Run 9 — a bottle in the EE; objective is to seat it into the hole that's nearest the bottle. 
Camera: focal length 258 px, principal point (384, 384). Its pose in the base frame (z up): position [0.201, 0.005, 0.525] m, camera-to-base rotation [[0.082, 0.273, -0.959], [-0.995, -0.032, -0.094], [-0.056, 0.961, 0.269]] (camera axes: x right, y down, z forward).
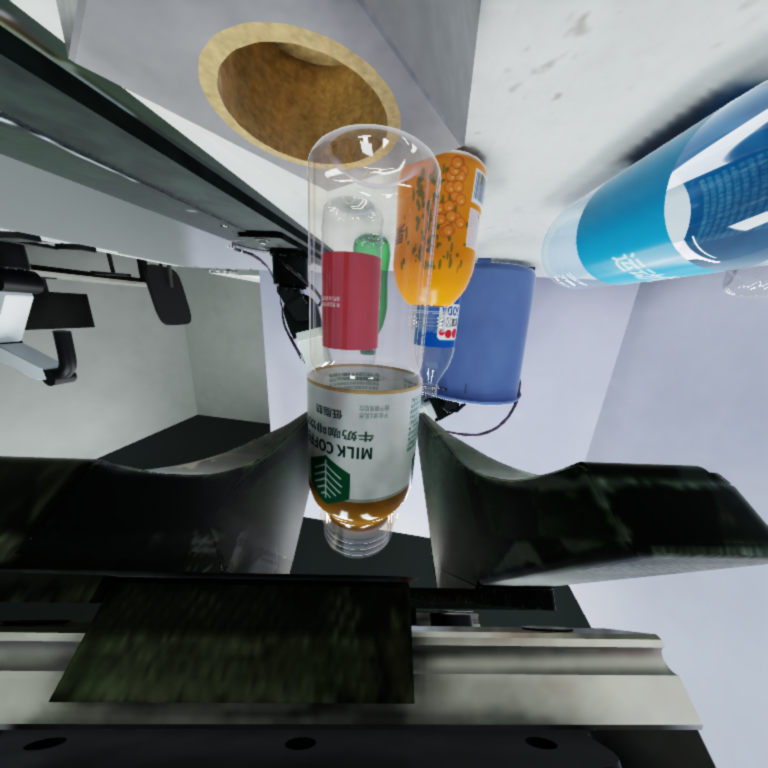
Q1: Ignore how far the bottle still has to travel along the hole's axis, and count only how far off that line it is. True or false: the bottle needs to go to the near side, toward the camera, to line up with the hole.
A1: True
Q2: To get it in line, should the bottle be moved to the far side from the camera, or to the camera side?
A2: To the camera side, 1.8 mm.
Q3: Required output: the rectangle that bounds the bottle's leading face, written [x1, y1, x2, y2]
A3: [316, 118, 434, 189]
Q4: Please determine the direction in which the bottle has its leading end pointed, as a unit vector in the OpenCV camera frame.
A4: [0.06, -0.96, -0.25]
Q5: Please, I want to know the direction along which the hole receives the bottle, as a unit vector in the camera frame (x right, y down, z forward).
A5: [0.06, -0.96, -0.27]
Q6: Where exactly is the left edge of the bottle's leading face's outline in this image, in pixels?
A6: (316, 151)
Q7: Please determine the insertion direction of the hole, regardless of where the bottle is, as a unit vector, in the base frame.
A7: [0.00, 0.00, -1.00]
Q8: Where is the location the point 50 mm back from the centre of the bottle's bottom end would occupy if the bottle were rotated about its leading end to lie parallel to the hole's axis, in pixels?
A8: (370, 298)
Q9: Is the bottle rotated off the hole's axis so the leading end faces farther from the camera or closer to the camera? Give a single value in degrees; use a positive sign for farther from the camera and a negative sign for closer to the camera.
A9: 1
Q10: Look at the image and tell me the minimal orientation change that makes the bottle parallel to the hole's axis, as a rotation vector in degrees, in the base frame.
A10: [0, -1, 0]
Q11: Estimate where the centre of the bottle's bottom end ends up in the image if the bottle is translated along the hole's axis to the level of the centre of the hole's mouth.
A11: (376, 135)
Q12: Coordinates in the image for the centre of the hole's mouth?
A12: (309, 120)
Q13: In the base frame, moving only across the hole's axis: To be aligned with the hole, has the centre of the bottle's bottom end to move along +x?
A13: yes
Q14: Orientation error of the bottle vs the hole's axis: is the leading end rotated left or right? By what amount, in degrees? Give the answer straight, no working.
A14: right, 1°
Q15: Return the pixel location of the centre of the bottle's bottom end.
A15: (375, 161)
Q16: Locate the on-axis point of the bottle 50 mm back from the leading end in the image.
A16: (369, 298)
